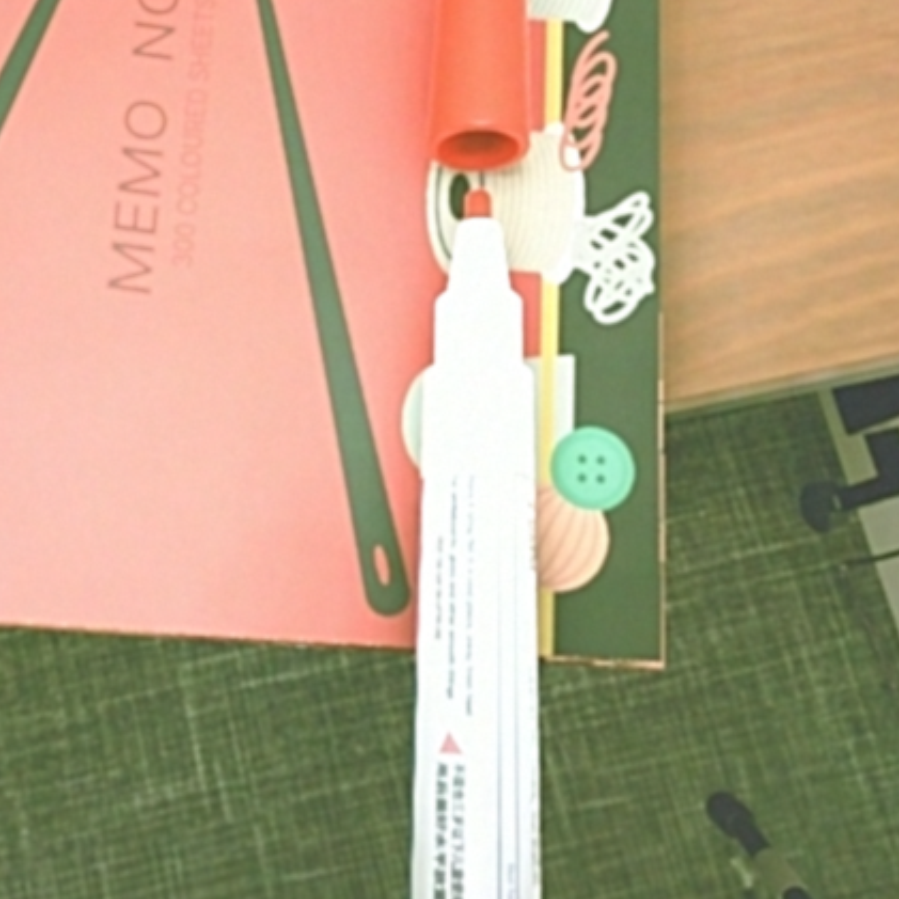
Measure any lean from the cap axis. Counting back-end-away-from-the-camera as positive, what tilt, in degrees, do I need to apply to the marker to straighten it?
3.5 degrees

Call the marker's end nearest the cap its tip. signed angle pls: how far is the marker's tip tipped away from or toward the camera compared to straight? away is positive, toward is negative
+3.5°

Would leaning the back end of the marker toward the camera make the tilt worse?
Yes

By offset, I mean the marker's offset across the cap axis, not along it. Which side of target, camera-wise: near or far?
Far.

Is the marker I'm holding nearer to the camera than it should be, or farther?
It's farther than it should be.

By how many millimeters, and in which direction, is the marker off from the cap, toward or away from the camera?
4 mm away from the camera
